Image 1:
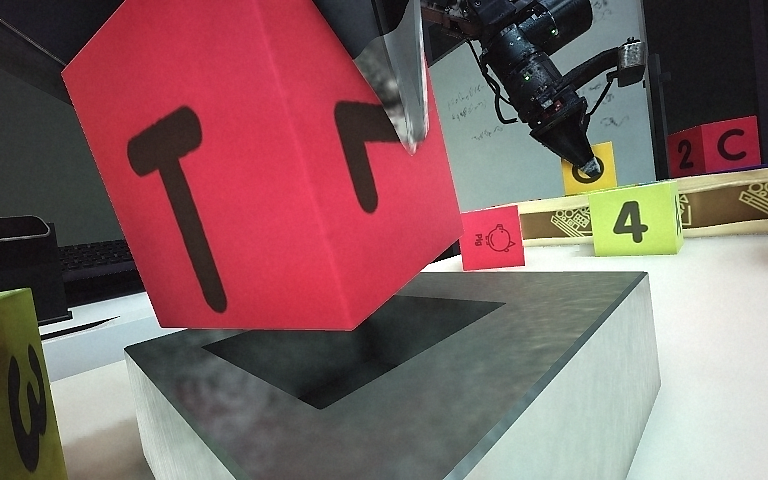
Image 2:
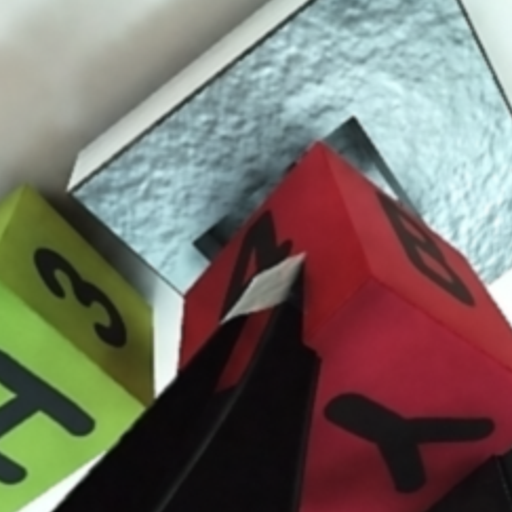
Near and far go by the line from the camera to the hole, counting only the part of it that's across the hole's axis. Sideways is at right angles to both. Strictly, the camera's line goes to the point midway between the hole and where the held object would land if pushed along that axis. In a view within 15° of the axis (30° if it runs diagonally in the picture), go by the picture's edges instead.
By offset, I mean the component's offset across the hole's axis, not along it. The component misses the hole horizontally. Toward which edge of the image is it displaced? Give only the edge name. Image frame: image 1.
left

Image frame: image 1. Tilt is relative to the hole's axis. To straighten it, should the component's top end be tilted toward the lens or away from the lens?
Away from the lens, 5 degrees.

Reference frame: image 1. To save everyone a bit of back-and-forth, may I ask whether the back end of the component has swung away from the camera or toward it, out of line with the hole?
Toward

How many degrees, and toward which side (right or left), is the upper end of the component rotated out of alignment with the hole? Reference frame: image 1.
7° to the left

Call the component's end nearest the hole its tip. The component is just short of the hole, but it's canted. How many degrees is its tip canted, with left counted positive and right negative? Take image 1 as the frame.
-7°
